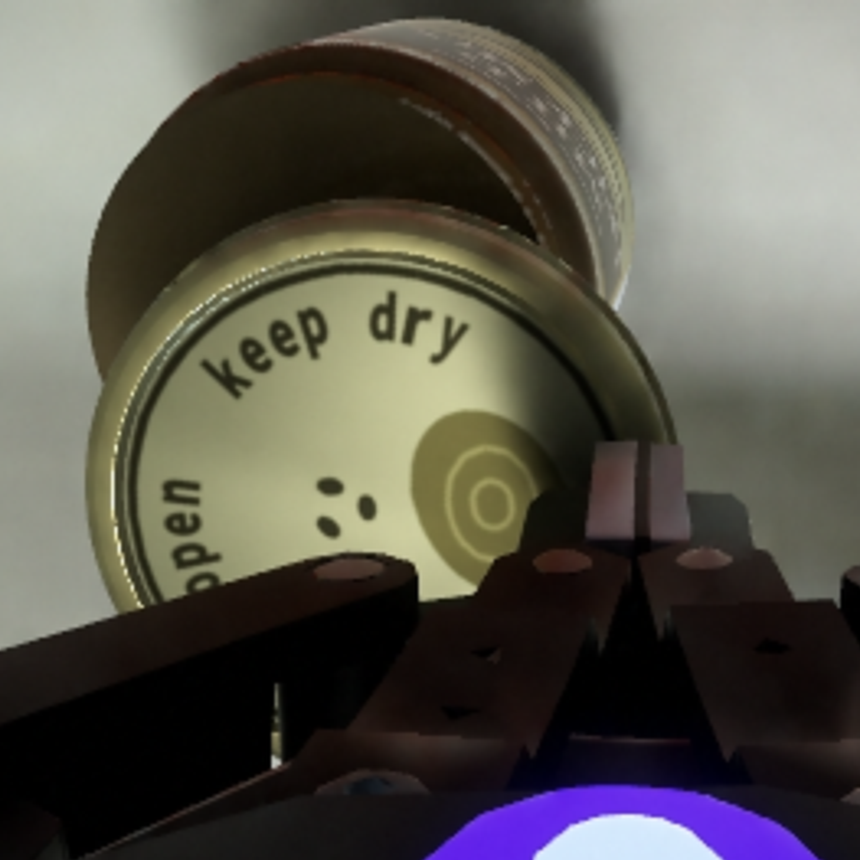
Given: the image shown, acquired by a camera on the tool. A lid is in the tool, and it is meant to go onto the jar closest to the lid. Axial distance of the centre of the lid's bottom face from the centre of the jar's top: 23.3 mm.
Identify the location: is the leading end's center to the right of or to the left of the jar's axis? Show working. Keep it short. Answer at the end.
Leading end at (389, 494), jar at (318, 329)
Gap along the axis ≈ 23.3 mm
Pushed straight on, it lands at (428, 435)
Its miss has a component of 104.8 px right
Scale that way ≈ 7.1 px/mm
Offset = 104.8 / 7.1 = 14.8 mm
Final answer: Right
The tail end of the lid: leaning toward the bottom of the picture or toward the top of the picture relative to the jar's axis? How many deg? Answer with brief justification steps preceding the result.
Leading end at (389, 494)
10 mm back along its center line: (374, 519)
If it were straight, that would be at (369, 524)
The difference has a component of 5.2 px toward the top of the picture
At about 7.87 px/mm, that's 5.2 / 7.87 = 0.7 mm
Its tail end leans asin(0.7 / 10) = 4° that way, so its leading end points toward the bottom of the picture
Final answer: Up, 4°
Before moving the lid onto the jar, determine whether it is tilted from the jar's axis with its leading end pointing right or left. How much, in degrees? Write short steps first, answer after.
Leading end at (389, 494)
10 mm back along its center line: (374, 519)
If it were straight, that would be at (369, 524)
The difference has a component of 4.4 px right
At about 8.29 px/mm, that's 4.4 / 8.29 = 0.5 mm
Its tail end leans asin(0.5 / 10) = 3° that way, so its leading end points left
Final answer: Left, 3°
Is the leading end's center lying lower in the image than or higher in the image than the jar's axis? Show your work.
Leading end at (389, 494), jar at (318, 329)
Gap along the axis ≈ 23.3 mm
Pushed straight on, it lands at (428, 435)
Its miss has a component of 103.0 px toward the bottom of the picture
Scale that way ≈ 6.97 px/mm
Offset = 103.0 / 6.97 = 14.8 mm
Final answer: Lower
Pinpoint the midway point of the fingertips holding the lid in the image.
(639, 517)
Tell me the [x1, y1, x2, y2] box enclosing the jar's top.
[88, 80, 558, 553]
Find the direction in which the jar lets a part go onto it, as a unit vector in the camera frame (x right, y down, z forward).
[0.11, -0.34, 0.94]
